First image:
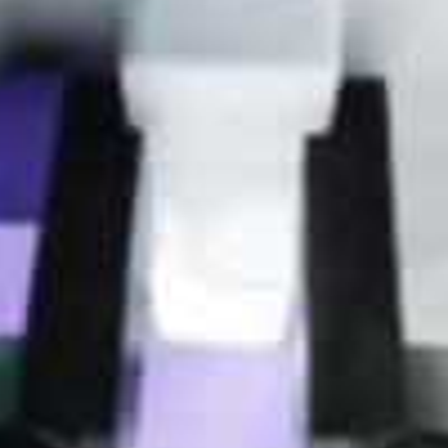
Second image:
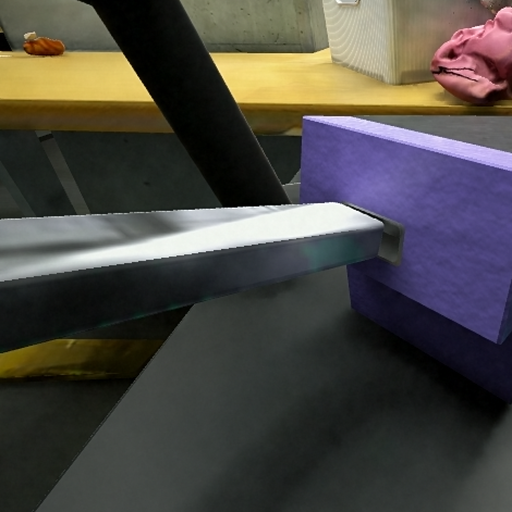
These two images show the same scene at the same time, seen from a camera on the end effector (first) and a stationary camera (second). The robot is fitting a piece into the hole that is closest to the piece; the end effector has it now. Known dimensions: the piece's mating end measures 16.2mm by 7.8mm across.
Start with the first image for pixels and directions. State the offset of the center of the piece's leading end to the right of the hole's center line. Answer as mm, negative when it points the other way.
2

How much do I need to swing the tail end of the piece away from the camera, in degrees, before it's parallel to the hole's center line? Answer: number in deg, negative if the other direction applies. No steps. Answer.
9.2

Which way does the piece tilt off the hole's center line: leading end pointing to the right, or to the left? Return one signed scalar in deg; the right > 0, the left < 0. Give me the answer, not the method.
0.7
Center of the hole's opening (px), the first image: (204, 307)
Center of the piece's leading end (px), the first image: (223, 310)
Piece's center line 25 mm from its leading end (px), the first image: (225, 275)
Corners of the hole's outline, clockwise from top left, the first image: (139, 273), (271, 276), (270, 342), (135, 339)
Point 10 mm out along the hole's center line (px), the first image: (207, 282)
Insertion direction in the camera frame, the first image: [-0.11, 0.51, 0.85]
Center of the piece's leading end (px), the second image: (358, 227)
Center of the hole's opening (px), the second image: (369, 232)
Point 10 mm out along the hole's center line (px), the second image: (335, 244)
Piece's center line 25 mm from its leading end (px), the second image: (259, 241)
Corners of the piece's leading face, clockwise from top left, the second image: (337, 201), (389, 222), (381, 256), (331, 232)
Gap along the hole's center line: 1 mm
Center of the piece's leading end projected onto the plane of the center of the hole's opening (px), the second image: (361, 226)
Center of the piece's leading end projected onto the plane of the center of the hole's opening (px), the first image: (223, 312)

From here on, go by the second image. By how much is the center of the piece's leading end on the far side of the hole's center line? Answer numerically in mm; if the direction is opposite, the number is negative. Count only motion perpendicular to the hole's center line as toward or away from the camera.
2

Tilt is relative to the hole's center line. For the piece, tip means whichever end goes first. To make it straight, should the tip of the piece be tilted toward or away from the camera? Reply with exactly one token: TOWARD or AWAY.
TOWARD
